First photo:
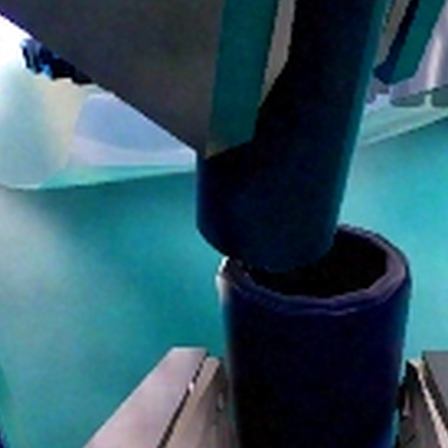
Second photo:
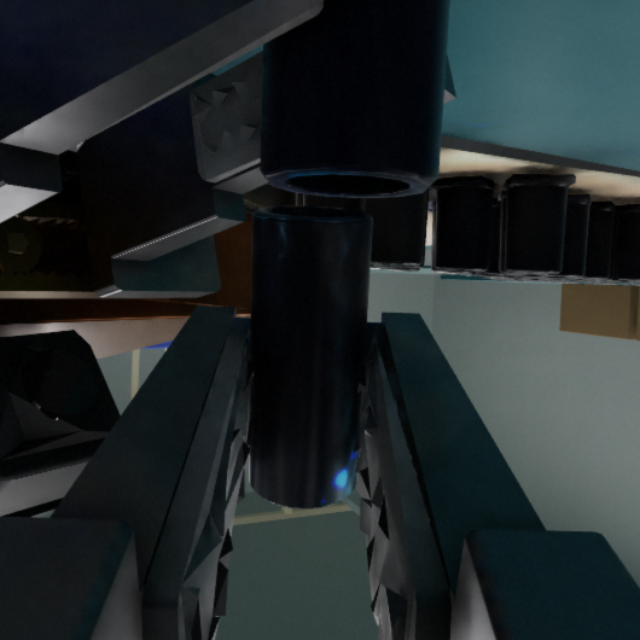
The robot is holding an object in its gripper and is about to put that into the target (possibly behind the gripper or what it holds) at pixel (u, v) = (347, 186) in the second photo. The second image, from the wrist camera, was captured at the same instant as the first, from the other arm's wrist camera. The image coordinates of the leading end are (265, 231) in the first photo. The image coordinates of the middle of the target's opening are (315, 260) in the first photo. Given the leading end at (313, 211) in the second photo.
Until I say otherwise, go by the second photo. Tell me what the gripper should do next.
Tilt the object's rear end 12° closer to the camera, pivoting on its leading end. Shift the object 3.6 mm right and 3.2 mm farther from the camera. Then slide it straight in.
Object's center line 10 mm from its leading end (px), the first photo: (279, 111)
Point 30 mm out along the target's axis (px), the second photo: (335, 459)
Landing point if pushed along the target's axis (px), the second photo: (314, 179)
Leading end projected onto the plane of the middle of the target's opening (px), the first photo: (267, 265)
